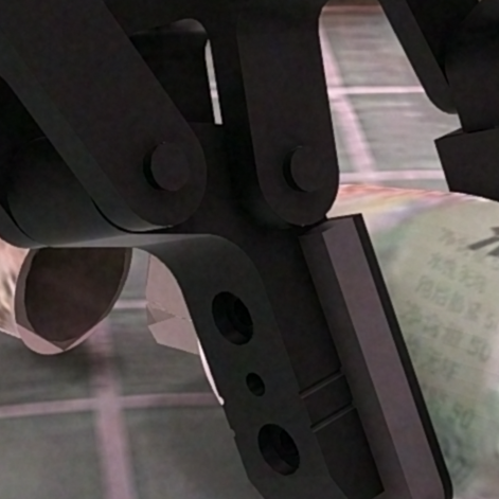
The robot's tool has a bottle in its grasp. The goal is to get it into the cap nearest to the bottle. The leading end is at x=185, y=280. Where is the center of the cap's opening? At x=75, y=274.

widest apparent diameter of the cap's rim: 140 px
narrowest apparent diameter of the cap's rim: 89 px
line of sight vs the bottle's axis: 47°
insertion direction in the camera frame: [-0.81, -0.32, 0.49]
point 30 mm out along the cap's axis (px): x=243, y=347
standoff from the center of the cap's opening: 1.32 cm
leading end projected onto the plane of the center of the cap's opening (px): x=113, y=249
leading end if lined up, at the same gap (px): x=147, y=306
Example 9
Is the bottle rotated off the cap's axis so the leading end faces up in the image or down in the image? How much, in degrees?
down, 7°
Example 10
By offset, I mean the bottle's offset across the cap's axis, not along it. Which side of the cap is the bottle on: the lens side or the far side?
the far side
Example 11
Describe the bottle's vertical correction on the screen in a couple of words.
Move it down
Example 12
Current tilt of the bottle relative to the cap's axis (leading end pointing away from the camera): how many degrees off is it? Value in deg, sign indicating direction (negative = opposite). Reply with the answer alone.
6
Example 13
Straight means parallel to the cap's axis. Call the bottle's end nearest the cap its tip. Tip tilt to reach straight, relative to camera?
6° toward the camera.
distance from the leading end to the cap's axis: 0.74 cm
